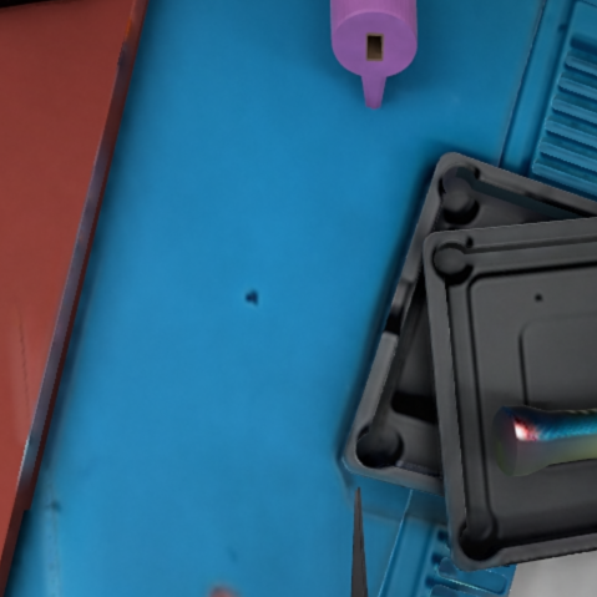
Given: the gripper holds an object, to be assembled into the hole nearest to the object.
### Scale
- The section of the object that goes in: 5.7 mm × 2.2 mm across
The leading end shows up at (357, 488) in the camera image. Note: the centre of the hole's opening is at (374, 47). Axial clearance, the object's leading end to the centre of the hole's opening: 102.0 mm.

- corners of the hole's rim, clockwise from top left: (367, 35), (382, 35), (381, 59), (367, 58)
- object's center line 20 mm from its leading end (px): (359, 574)
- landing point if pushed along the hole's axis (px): (344, 39)
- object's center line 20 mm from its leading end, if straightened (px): (360, 576)
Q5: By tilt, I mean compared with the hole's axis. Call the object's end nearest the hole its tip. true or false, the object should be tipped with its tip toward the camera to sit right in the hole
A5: false
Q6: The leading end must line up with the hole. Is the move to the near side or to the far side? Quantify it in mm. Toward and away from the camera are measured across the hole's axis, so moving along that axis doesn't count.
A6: far side, 2 mm
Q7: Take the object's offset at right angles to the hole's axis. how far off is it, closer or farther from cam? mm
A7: closer, 2 mm
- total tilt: 4.0°
